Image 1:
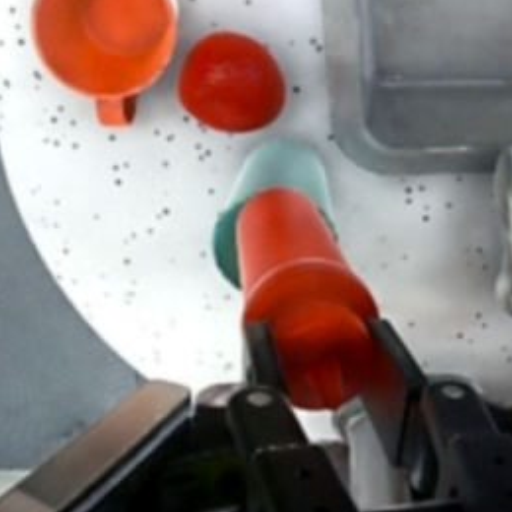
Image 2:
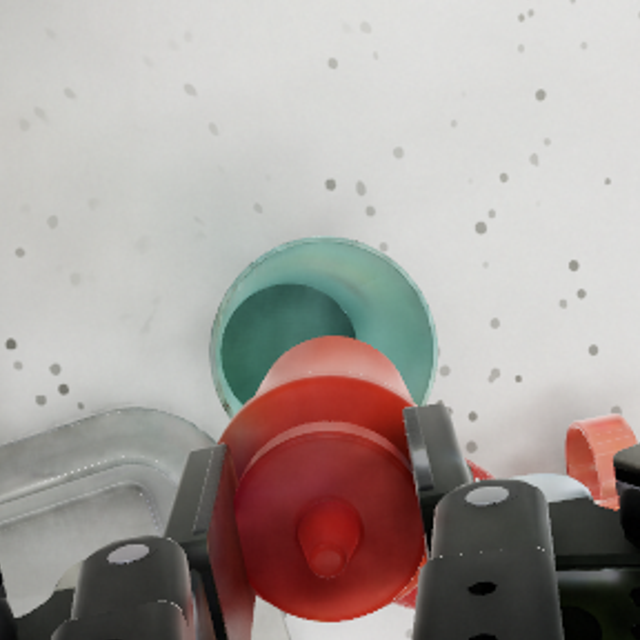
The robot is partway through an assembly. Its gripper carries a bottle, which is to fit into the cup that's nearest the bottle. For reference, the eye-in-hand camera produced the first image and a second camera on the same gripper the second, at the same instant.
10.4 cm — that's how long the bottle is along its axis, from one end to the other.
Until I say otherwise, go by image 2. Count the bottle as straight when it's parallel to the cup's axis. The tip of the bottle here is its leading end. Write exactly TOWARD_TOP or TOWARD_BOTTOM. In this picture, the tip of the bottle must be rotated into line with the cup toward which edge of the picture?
TOWARD_BOTTOM

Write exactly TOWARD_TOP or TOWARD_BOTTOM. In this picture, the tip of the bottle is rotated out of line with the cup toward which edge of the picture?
TOWARD_TOP

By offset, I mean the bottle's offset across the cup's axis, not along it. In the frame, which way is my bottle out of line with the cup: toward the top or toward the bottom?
bottom

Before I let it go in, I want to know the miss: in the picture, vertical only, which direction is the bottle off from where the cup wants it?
Down

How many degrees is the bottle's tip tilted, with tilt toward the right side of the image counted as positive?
9°

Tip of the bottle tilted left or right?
Right

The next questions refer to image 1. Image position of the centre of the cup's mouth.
(274, 249)

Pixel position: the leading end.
(278, 227)

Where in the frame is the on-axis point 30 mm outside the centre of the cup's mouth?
(268, 294)

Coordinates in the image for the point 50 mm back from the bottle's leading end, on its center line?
(299, 292)

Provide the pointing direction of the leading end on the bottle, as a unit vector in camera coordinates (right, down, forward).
[0.01, -0.41, 0.91]

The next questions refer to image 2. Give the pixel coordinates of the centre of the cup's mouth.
(325, 353)

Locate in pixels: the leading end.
(333, 410)

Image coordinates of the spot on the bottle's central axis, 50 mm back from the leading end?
(331, 464)

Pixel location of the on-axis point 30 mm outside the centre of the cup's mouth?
(348, 353)

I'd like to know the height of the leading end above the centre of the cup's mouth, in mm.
4 mm

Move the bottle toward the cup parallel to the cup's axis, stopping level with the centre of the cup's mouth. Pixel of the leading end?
(330, 409)

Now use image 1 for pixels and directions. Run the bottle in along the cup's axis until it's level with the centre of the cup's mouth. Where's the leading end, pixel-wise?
(279, 222)
